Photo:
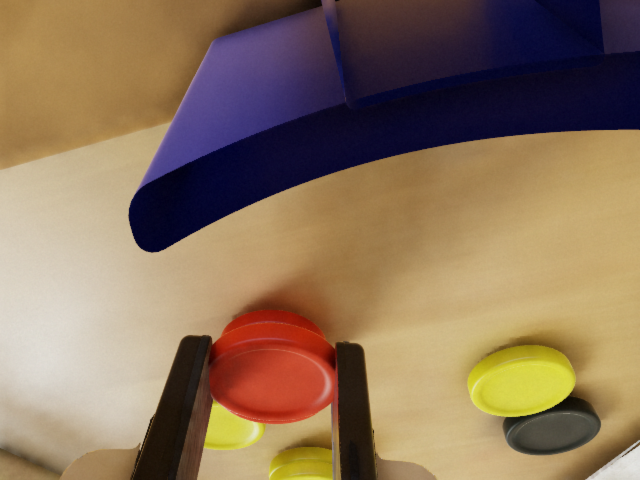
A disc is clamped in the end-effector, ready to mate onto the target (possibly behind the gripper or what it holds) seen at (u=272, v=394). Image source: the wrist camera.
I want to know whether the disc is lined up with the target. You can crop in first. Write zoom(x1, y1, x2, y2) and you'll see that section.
zoom(110, 170, 420, 480)
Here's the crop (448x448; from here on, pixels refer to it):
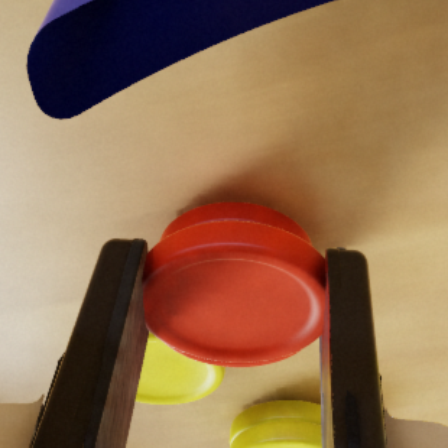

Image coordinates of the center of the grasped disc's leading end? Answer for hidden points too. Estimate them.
[237, 281]

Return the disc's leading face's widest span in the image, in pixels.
194

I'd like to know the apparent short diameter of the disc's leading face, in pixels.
118

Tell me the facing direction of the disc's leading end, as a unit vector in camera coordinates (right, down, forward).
[0.00, -0.64, 0.77]

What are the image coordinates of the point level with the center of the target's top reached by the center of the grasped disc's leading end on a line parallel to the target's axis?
[239, 260]

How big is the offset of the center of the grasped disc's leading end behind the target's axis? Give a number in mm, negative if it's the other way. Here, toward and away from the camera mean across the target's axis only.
-19.4

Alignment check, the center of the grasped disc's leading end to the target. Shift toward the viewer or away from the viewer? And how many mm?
19.4 mm away

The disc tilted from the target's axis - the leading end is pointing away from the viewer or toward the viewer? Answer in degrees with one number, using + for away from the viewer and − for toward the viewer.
0.0

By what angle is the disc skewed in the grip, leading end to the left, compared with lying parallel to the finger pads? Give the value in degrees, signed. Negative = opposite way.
-0.1

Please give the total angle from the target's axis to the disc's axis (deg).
0.2
